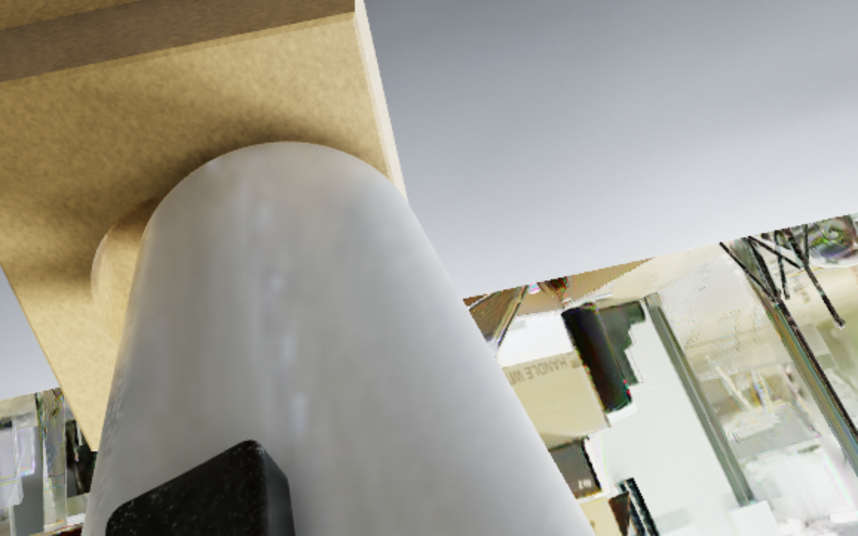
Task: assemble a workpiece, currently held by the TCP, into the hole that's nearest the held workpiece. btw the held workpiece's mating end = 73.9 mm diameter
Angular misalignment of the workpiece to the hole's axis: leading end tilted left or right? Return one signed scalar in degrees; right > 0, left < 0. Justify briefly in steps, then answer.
Leading end at (280, 265)
50 mm back along its center line: (303, 410)
If it were straight, that would be at (264, 429)
The difference has a component of 35.8 px right
At about 4.98 px/mm, that's 35.8 / 4.98 = 7.2 mm
Its back end leans asin(7.2 / 50) = 8° that way, so its leading end points left
=> -8
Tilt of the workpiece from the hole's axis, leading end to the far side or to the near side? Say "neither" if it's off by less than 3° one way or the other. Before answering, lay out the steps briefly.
Leading end at (280, 265)
50 mm back along its center line: (303, 410)
If it were straight, that would be at (264, 429)
The difference has a component of 20.2 px to the near side
At about 3.49 px/mm, that's 20.2 / 3.49 = 5.8 mm
Its back end leans asin(5.8 / 50) = 7° that way, so its leading end points to the far side
=> far side
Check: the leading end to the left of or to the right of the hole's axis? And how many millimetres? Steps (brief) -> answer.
Leading end at (280, 265), hole at (225, 297)
Gap along the axis ≈ 9.1 mm
Pushed straight in, it lands at (282, 242)
Its miss has a component of 48.7 px right
Scale that way ≈ 3.72 px/mm
Offset = 48.7 / 3.72 = 13.1 mm
=> right, 13.1 mm
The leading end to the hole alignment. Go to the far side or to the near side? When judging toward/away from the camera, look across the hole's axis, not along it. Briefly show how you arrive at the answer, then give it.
Leading end at (280, 265), hole at (225, 297)
Gap along the axis ≈ 9.1 mm
Pushed straight in, it lands at (282, 242)
Its miss has a component of 62.6 px to the near side
Scale that way ≈ 2.89 px/mm
Offset = 62.6 / 2.89 = 21.7 mm
=> far side
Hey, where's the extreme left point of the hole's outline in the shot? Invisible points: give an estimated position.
(90, 279)
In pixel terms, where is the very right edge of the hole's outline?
(361, 316)
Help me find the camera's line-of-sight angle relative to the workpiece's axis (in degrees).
35°
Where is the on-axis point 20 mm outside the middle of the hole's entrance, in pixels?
(216, 352)
